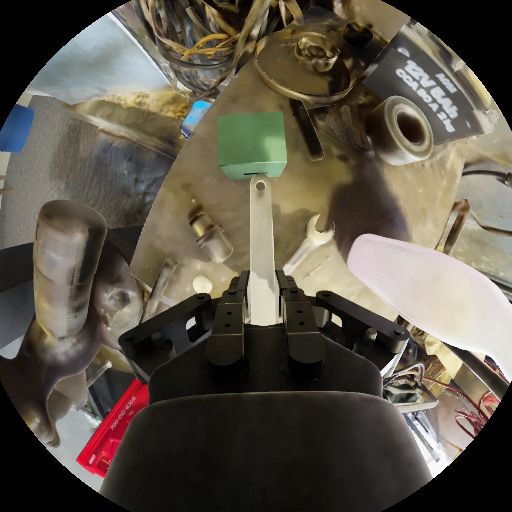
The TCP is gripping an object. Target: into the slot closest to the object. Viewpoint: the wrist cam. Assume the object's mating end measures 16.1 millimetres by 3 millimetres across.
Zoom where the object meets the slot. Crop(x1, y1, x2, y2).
crop(210, 150, 310, 250)
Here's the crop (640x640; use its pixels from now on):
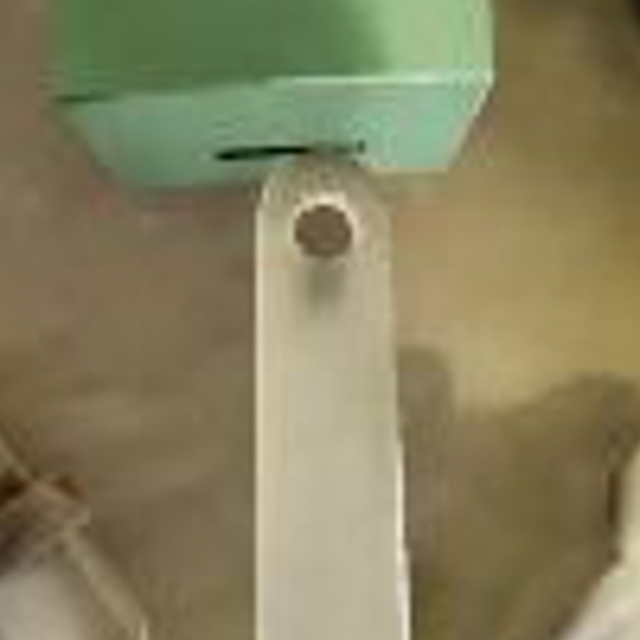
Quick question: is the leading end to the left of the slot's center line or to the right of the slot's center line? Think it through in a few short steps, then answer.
Leading end at (320, 150), slot at (290, 151)
Gap along the axis ≈ 1.1 mm
Pushed straight in, it lands at (320, 141)
Its miss has a component of 29.7 px to the right
Scale that way ≈ 8.42 px/mm
Offset = 29.7 / 8.42 = 3.5 mm
Answer: Right
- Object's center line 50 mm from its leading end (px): (331, 570)
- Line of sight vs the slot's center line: 77°
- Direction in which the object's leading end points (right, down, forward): [-0.03, -0.98, -0.19]
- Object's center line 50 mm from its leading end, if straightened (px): (343, 569)
